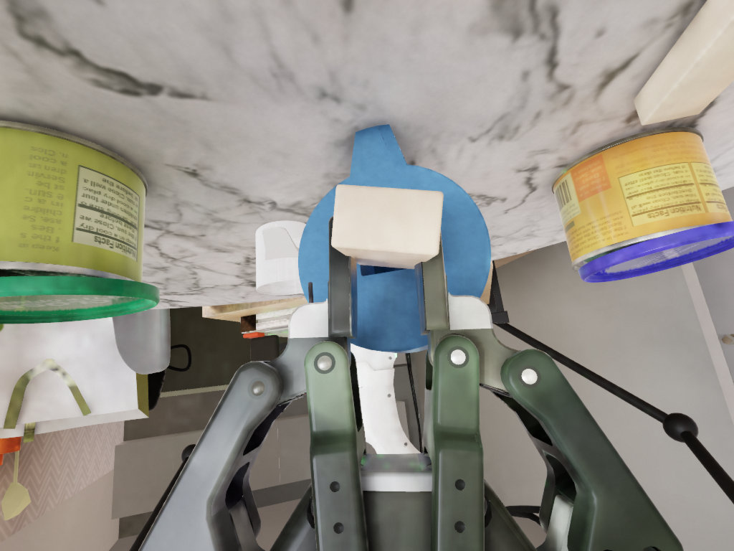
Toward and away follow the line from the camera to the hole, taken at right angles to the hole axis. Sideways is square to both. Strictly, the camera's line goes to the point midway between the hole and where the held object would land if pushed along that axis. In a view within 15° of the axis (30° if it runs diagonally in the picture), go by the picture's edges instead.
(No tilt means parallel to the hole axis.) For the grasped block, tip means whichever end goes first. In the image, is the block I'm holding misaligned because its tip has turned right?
No
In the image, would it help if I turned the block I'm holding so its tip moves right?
Yes
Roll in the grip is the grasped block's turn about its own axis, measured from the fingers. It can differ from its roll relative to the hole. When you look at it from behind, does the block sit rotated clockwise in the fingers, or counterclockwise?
clockwise
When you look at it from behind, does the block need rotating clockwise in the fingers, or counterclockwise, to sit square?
counterclockwise
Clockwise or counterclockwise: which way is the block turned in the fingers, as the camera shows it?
clockwise
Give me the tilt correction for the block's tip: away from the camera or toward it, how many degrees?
Toward the camera, 14°
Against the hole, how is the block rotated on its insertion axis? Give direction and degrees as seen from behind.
Clockwise 13°
